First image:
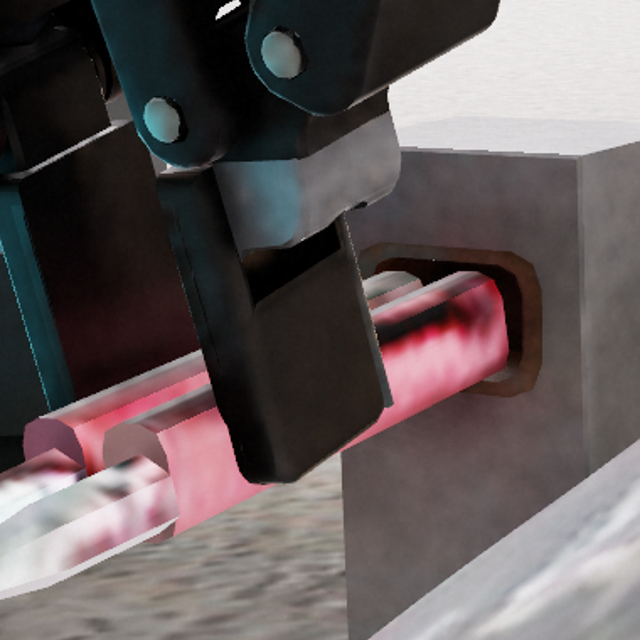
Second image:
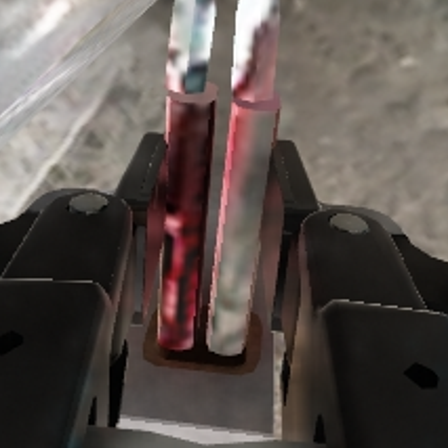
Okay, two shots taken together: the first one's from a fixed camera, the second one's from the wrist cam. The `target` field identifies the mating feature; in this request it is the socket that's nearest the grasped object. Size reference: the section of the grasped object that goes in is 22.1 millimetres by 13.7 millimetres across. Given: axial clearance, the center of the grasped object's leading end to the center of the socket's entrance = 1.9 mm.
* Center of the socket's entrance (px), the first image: (445, 319)
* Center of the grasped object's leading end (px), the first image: (438, 322)
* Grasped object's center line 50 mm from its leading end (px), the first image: (179, 443)
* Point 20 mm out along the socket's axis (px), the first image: (355, 348)
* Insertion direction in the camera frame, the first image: [0.59, -0.18, 0.79]
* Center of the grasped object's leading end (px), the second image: (202, 330)
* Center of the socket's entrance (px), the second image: (203, 335)
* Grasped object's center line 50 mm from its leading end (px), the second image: (220, 153)
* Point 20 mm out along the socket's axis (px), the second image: (204, 278)
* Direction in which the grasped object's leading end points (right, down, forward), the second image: [-0.09, 0.93, 0.35]
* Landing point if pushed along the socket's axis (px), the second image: (202, 335)
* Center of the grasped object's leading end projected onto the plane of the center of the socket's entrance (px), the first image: (447, 319)
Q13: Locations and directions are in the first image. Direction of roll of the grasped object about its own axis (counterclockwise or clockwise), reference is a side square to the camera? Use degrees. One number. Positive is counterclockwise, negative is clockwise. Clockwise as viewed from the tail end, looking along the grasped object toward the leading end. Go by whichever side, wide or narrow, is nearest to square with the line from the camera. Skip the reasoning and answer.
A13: -20
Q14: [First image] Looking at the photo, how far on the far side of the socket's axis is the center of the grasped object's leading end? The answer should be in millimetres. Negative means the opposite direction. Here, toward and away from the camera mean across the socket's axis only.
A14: -0.2
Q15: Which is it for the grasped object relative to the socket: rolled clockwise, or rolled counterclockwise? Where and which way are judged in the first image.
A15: Counterclockwise
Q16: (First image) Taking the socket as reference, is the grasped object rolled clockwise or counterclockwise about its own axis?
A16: Counterclockwise
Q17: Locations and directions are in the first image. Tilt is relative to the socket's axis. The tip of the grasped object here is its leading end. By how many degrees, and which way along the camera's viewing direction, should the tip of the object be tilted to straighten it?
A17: 5° away from the camera
